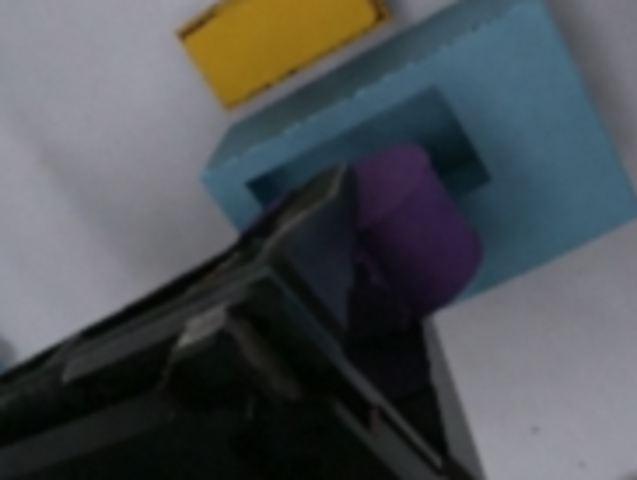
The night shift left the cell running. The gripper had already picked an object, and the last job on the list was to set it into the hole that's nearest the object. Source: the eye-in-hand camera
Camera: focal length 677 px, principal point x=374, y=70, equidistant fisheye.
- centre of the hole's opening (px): x=367, y=183
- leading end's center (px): x=365, y=209
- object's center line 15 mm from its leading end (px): x=357, y=239
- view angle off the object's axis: 36.9°
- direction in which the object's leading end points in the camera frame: [0.15, -0.40, 0.90]
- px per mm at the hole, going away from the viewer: 2.9
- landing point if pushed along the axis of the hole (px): x=366, y=200
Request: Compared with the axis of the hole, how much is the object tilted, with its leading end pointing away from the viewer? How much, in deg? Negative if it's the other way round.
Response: -6.2
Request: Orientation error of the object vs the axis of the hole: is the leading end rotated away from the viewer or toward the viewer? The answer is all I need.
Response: toward
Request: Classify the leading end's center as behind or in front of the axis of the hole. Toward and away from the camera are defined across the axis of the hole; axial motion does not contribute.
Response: behind
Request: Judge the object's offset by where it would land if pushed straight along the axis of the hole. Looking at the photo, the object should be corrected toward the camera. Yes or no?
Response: Yes
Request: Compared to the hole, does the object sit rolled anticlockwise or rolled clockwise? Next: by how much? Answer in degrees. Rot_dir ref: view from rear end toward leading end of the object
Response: anticlockwise, 0.2°
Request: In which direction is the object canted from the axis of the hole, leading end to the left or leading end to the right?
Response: right
